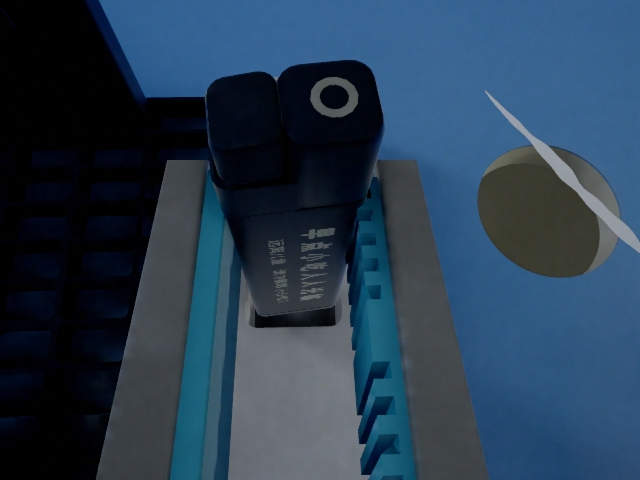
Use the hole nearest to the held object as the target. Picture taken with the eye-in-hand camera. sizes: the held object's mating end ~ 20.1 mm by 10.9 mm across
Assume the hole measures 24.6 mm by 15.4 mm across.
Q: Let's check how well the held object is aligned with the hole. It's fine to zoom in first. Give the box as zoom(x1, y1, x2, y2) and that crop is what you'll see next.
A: zoom(190, 160, 410, 380)
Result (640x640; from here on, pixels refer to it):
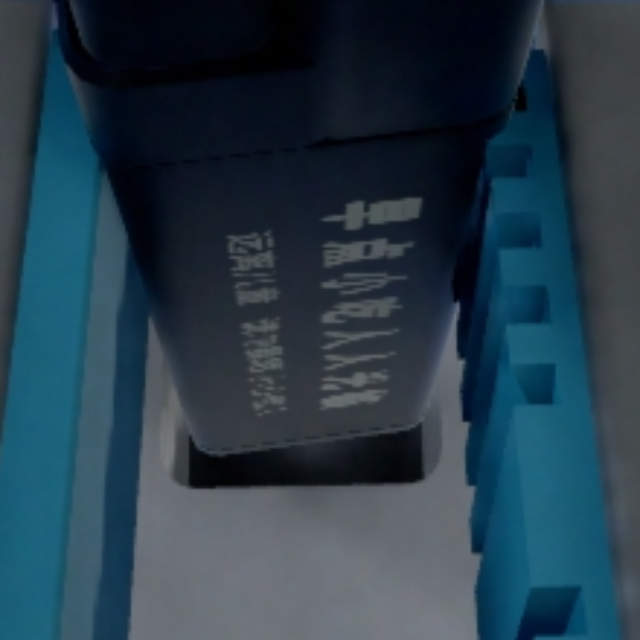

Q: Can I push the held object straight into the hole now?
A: Not yet. Turn the held object 7° clockwise, as seen from its tail end. Then push it straight in.

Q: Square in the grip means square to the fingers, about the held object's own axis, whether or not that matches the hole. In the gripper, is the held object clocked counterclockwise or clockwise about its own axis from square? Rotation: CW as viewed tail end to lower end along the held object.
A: counterclockwise

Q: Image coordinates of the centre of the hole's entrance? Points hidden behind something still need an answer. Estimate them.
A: (301, 399)

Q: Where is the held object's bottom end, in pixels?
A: (305, 382)

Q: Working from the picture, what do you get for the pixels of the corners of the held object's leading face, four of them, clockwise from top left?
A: (179, 336), (412, 306), (432, 428), (193, 461)

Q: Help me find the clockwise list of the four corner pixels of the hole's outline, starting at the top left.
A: (163, 318), (436, 313), (443, 483), (159, 489)

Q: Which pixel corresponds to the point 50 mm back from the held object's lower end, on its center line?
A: (298, 143)

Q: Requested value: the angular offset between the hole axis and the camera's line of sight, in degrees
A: 14°

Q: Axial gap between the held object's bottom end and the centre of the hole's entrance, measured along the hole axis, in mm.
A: Unclear from nearly end-on: about 0 to 11 mm. A side view would settle it.

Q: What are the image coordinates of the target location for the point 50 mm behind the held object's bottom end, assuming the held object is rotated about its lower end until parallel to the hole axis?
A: (289, 154)

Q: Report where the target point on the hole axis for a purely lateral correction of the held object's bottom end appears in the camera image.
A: (300, 383)

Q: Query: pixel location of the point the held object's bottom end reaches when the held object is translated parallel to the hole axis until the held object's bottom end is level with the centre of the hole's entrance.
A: (306, 398)

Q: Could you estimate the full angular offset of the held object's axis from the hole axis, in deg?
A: 1°
